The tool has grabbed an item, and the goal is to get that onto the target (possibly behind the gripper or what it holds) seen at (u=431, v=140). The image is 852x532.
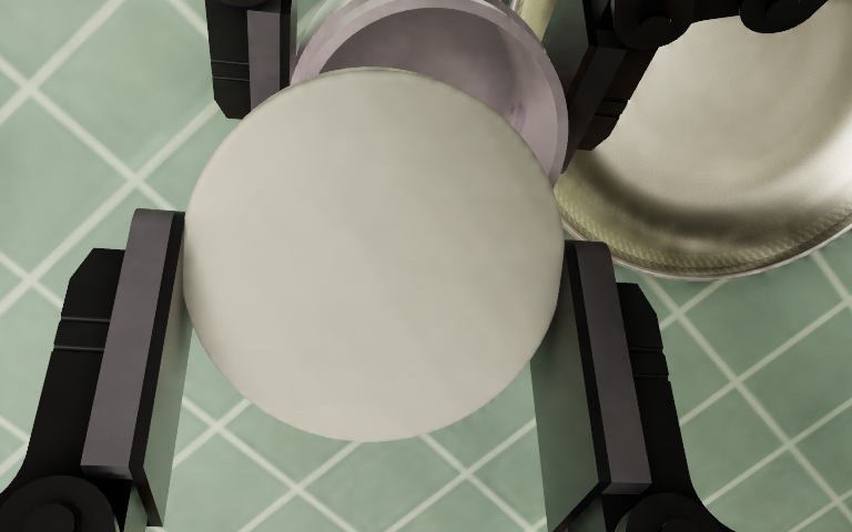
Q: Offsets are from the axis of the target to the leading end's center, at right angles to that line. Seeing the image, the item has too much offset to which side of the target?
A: The left
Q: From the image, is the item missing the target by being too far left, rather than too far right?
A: Yes
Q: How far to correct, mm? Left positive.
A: -12.4 mm
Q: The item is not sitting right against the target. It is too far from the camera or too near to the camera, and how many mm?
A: Too far from the camera, by 9.2 mm.
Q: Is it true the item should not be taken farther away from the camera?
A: Yes
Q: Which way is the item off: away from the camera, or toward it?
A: away
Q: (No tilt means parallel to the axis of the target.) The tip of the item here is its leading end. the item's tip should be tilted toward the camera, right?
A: yes
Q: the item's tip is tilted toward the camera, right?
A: no
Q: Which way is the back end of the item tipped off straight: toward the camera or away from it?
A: The back end is tipped toward the camera.
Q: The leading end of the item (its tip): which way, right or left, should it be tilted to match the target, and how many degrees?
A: Right, 2.9°
